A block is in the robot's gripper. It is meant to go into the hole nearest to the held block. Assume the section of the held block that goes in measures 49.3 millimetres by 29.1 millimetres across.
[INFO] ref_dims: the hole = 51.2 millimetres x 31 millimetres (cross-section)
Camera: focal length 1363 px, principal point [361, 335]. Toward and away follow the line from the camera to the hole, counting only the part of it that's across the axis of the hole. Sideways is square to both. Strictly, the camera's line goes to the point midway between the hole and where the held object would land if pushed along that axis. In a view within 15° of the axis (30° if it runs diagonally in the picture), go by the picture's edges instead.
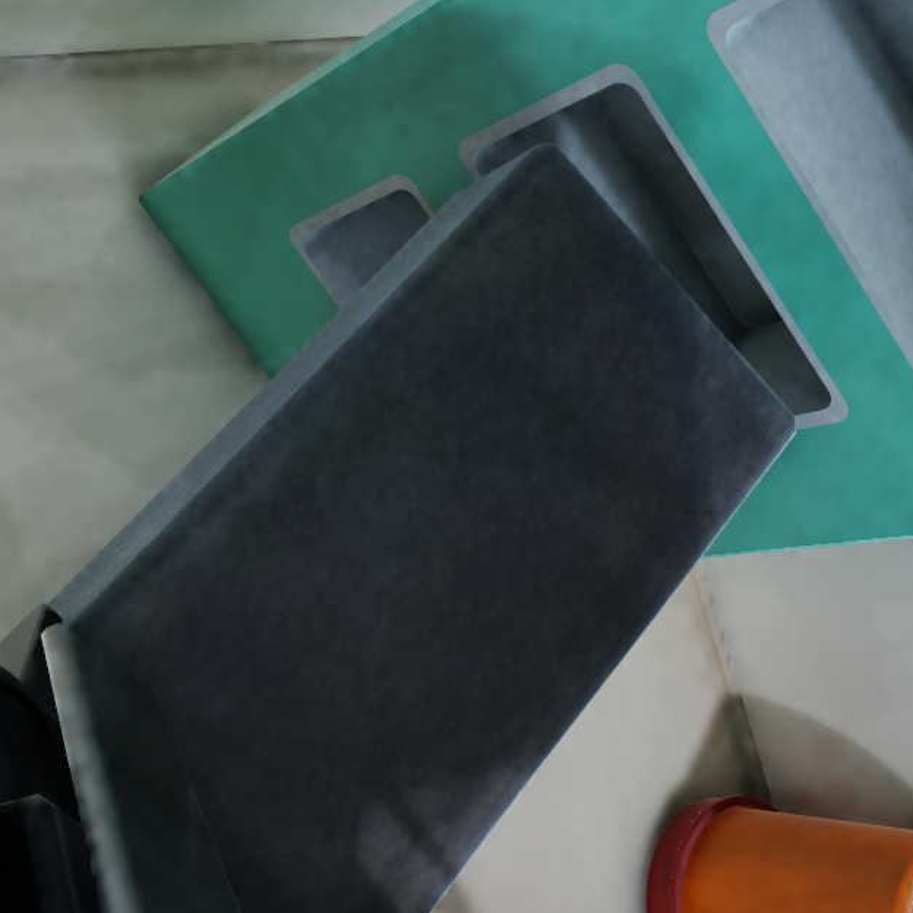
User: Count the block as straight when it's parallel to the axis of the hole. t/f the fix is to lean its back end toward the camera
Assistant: true

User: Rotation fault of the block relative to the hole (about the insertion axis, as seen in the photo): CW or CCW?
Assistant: CCW
